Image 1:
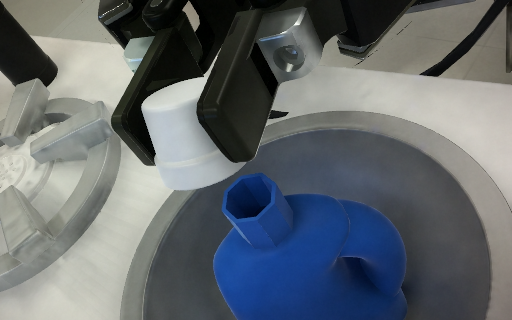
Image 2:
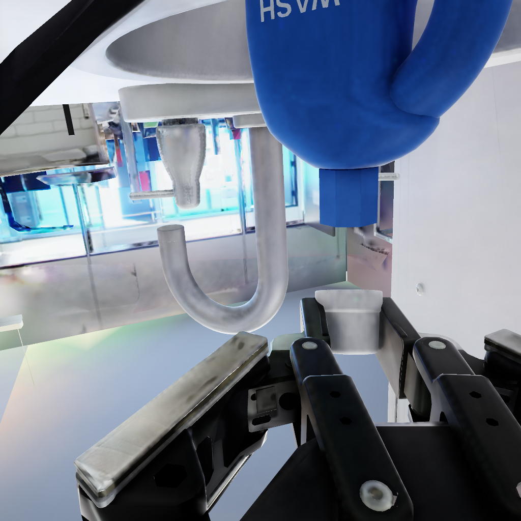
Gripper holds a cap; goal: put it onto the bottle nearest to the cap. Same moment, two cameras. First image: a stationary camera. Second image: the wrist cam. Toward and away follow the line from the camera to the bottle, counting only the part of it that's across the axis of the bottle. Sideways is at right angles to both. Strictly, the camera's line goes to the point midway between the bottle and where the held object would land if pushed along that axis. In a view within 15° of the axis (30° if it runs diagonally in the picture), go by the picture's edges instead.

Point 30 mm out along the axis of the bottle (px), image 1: (211, 140)
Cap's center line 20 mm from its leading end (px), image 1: (182, 101)
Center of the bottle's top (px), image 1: (248, 197)
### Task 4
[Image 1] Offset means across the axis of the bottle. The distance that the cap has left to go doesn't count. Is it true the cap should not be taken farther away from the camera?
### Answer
No
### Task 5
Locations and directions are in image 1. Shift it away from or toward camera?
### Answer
Away
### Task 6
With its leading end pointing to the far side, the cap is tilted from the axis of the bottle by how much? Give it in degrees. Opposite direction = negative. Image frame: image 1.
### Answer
-21
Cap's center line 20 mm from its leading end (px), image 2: (348, 343)
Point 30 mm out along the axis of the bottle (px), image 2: (348, 301)
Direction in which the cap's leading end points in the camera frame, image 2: [0.01, -0.99, 0.12]
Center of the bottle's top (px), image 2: (348, 220)
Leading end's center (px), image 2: (348, 291)
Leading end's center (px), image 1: (206, 167)
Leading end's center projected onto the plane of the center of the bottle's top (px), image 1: (245, 221)
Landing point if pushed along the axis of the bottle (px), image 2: (347, 215)
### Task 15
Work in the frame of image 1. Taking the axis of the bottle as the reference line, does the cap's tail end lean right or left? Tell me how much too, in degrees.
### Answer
Right, 14 degrees
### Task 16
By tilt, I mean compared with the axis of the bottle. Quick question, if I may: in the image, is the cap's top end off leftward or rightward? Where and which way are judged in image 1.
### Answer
It is off 14° rightward.
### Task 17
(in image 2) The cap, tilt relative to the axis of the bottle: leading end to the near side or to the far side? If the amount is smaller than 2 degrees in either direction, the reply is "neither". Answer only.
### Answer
Far side
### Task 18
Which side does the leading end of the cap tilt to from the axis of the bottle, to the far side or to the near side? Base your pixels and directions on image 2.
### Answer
Far side
